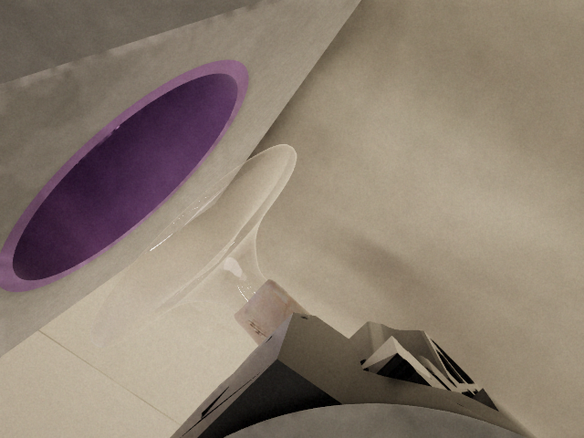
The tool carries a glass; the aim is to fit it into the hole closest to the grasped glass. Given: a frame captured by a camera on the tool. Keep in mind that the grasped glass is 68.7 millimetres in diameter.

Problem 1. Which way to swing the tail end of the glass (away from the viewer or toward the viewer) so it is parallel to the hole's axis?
away
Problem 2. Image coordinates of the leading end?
[198, 243]
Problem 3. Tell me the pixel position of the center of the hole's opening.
[136, 180]
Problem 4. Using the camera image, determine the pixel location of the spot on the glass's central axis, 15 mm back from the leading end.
[239, 284]
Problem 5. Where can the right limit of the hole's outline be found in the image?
[237, 88]
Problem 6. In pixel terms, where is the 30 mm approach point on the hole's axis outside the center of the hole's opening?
[218, 263]
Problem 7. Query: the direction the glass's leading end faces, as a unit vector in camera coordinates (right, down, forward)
[-0.72, -0.69, 0.11]
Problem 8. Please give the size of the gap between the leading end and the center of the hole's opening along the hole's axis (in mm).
22.7
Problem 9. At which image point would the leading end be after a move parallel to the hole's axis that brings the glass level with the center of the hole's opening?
[136, 181]
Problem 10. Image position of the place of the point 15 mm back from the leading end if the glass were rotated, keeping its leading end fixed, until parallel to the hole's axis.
[239, 285]
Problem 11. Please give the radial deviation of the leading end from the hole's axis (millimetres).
0.2
